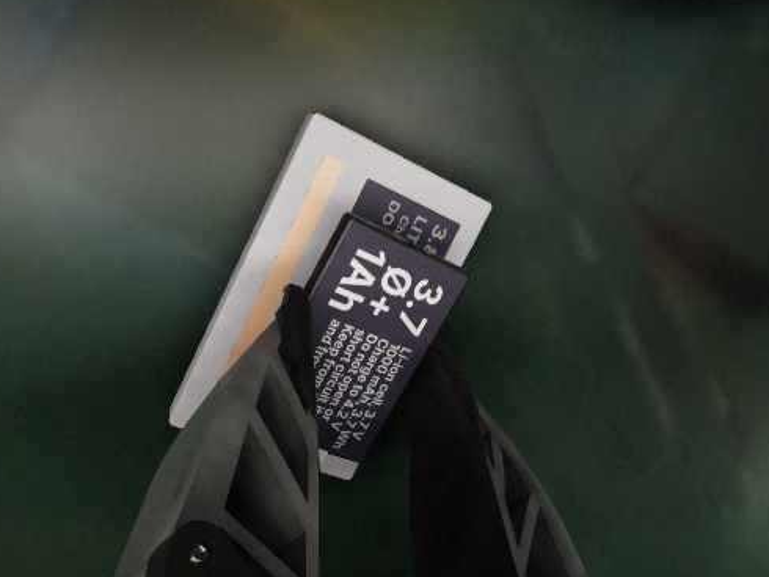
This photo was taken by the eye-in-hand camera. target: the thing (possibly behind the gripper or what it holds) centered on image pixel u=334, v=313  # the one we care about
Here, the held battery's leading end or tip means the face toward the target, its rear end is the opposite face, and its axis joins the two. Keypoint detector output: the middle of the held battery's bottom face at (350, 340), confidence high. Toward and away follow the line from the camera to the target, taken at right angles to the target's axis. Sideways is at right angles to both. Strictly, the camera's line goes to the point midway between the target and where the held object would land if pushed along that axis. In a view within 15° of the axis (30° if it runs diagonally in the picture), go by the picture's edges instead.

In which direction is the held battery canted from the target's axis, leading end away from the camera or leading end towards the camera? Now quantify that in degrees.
7 degrees towards
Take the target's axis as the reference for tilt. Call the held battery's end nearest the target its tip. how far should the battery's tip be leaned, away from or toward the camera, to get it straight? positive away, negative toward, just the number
+7°
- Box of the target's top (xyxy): [165, 108, 496, 483]
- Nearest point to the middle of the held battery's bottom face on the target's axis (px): (350, 339)
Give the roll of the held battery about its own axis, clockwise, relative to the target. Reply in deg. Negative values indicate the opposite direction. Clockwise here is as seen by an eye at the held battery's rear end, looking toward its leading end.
1
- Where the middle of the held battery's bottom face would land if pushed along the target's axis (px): (334, 314)
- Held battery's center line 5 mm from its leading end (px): (357, 350)
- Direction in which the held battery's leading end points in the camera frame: [-0.33, -0.35, 0.88]
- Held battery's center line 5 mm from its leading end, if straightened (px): (355, 349)
